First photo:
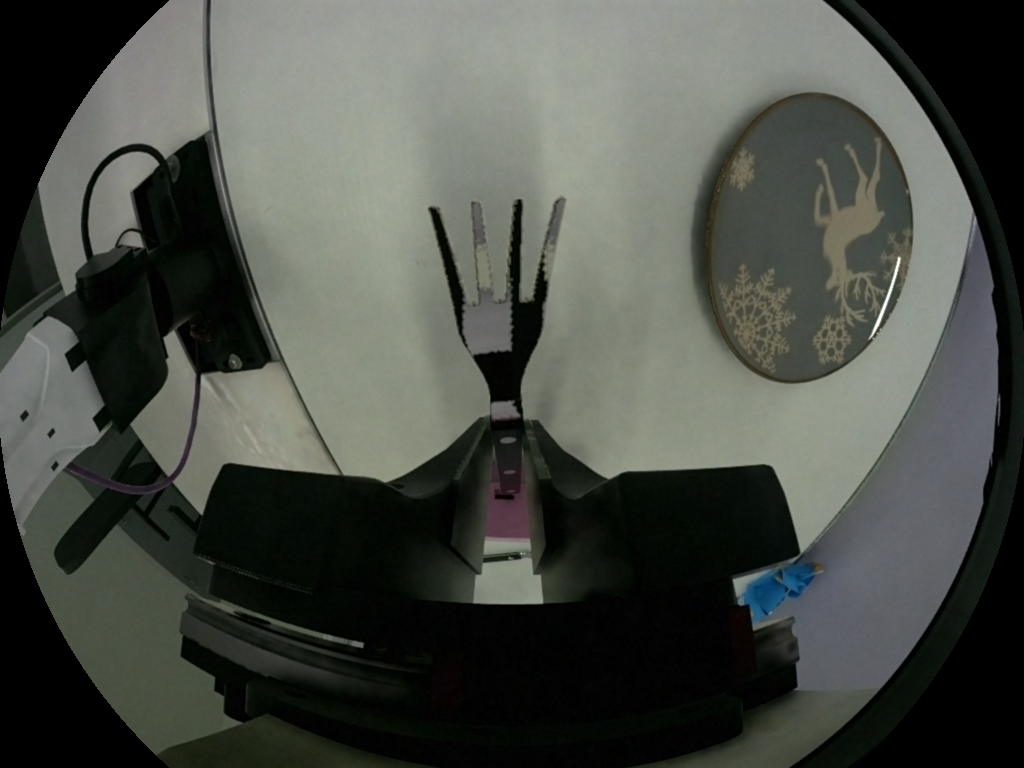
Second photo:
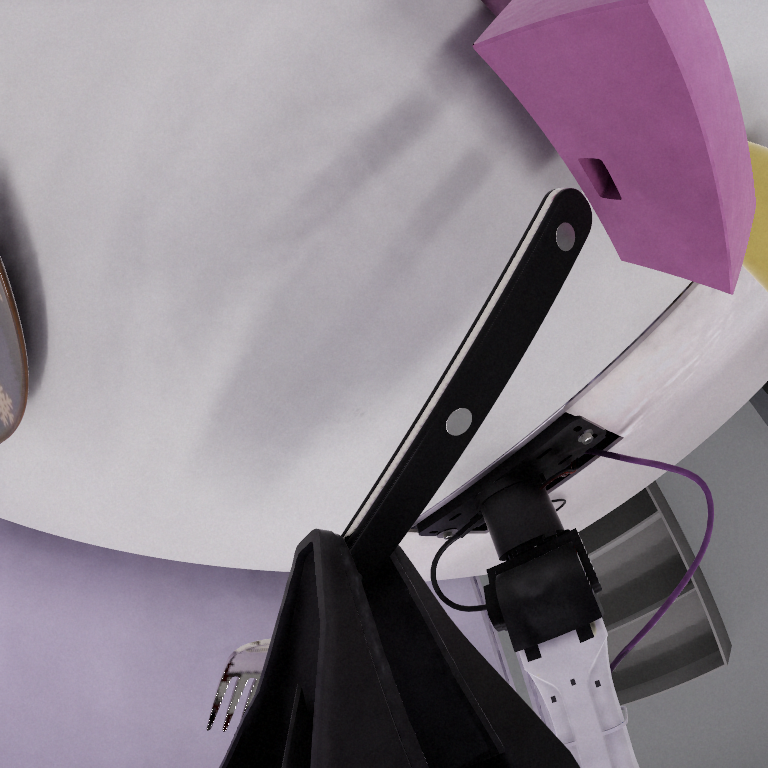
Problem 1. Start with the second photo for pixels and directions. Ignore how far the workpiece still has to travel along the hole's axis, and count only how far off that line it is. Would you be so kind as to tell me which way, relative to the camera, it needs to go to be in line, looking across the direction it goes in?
Away from the camera
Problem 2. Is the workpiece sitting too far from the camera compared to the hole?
No
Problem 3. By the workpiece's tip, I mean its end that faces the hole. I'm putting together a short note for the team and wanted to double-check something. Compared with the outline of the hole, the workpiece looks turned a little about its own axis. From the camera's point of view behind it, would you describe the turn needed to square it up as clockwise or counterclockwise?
Clockwise
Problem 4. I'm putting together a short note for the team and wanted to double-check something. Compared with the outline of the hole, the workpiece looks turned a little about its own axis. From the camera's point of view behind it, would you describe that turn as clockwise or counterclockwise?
Counterclockwise
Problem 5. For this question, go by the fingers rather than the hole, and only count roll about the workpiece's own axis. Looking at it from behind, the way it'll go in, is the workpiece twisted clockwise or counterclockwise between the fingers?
counterclockwise
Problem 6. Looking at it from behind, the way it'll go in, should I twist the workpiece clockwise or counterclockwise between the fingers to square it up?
clockwise
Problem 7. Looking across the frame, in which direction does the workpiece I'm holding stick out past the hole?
To the left.
